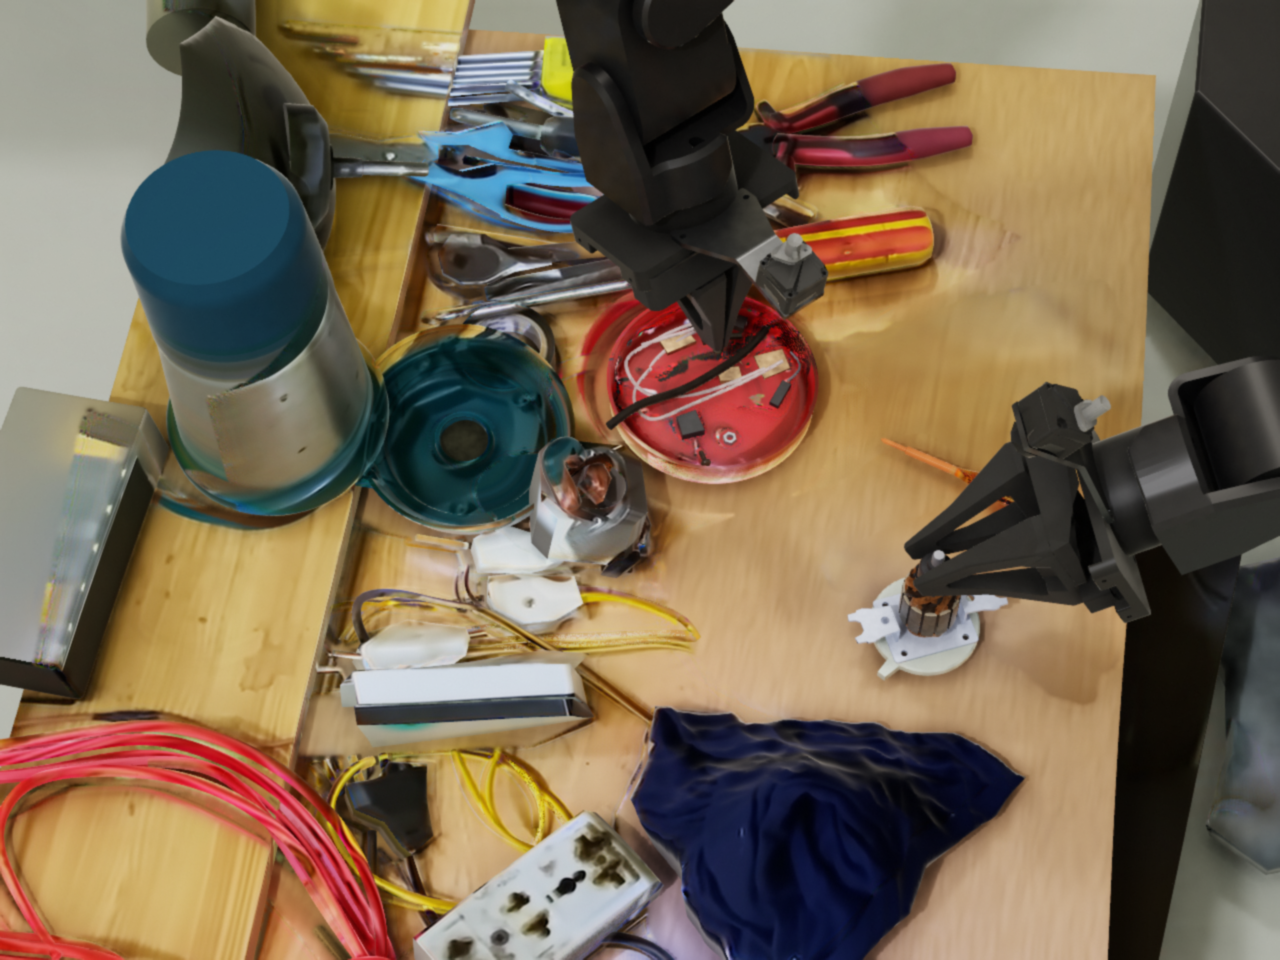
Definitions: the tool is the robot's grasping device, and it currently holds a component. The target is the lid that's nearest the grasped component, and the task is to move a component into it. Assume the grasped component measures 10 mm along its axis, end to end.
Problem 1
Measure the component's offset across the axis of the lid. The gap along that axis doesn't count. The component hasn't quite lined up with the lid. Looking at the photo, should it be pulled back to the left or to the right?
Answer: It should be pulled back to the left.
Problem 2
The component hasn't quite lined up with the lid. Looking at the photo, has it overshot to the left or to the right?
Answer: It has overshot to the right.
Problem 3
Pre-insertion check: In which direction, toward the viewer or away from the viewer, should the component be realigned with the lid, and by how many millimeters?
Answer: Toward the viewer, 16.1 mm
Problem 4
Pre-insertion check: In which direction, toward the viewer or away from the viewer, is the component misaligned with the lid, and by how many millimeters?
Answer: Away from the viewer, 16.1 mm
